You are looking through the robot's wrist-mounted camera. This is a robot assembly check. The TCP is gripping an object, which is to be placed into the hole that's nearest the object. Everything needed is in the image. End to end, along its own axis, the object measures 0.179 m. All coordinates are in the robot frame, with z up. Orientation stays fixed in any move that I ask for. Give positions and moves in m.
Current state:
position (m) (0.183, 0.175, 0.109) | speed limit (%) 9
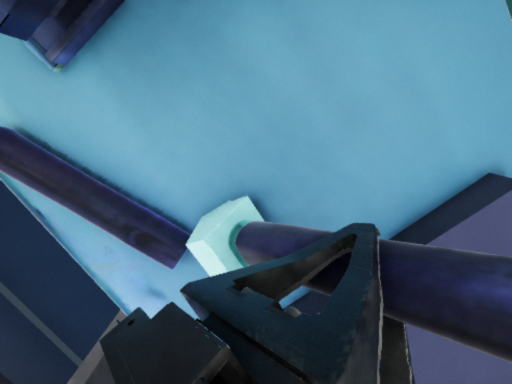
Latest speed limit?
9%
